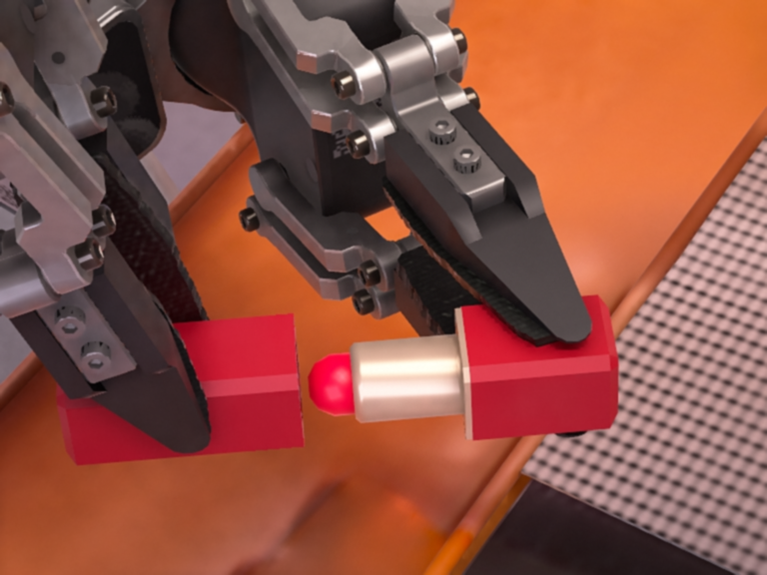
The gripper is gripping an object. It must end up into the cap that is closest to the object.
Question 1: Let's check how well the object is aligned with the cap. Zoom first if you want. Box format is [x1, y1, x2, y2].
[220, 235, 560, 575]
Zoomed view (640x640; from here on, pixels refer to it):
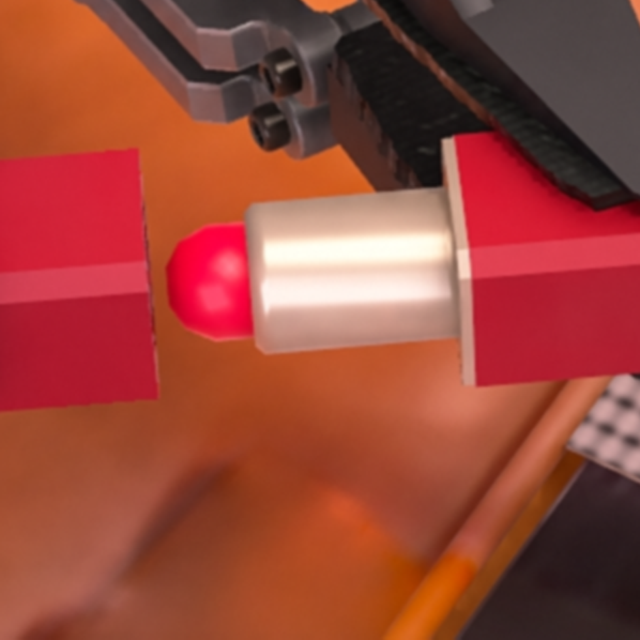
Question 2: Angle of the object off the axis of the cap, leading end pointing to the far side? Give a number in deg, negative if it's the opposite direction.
0
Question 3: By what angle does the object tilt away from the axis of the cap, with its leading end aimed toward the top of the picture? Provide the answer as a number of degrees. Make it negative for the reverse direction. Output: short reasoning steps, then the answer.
Leading end at x=167, y=286
30 mm back along its center line: x=457, y=261
If it were straight, that would be at x=457, y=262
The difference has a component of 1.2 px toward the top of the picture
At about 9.7 px/mm, that's 1.2 / 9.7 = 0.1 mm
Its back end leans asin(0.1 / 30) = 0° that way
=> 0
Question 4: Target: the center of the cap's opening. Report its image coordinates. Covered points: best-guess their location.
x=148, y=273
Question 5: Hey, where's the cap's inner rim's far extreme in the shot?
x=150, y=273
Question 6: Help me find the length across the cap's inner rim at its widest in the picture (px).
159 px
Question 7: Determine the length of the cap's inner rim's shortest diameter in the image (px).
3 px
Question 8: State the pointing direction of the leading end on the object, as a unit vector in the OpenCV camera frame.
[-1.00, 0.09, -0.02]
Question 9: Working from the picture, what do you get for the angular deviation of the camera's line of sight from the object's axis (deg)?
89 degrees
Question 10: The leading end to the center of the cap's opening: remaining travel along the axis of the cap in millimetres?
1.9 mm
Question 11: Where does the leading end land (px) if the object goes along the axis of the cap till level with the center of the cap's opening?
x=149, y=288
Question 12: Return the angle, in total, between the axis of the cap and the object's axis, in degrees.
0 degrees
